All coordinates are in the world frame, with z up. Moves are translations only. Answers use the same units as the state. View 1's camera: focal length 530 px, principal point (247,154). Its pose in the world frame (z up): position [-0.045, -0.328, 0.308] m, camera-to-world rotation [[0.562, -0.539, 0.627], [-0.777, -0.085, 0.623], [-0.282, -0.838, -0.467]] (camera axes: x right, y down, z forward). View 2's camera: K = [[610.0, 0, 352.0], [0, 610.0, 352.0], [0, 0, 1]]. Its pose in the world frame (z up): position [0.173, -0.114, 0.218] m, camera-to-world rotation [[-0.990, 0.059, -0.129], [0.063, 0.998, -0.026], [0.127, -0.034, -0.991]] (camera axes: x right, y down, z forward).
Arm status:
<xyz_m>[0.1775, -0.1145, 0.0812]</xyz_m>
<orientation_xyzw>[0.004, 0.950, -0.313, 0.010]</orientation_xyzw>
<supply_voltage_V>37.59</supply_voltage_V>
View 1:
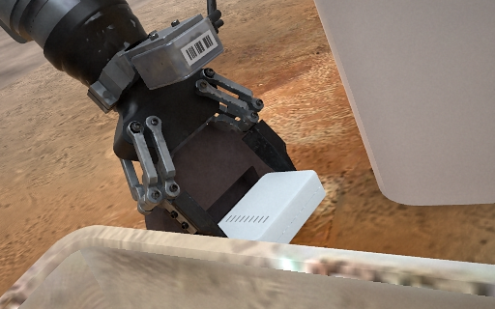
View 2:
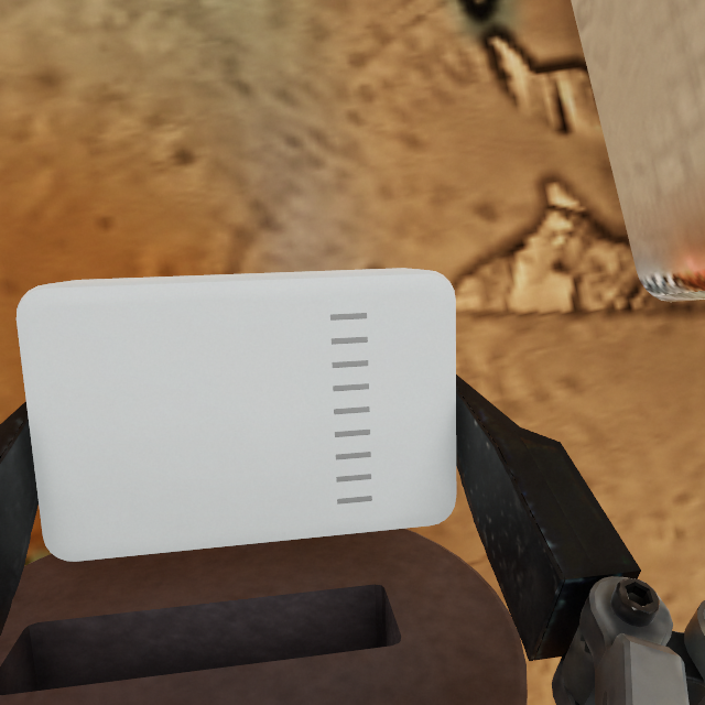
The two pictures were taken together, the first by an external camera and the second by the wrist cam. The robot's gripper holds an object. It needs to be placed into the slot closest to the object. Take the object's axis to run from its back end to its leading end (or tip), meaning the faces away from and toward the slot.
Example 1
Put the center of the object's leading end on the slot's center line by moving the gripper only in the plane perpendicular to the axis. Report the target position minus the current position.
[0.0130, 0.0001, 0.0001]
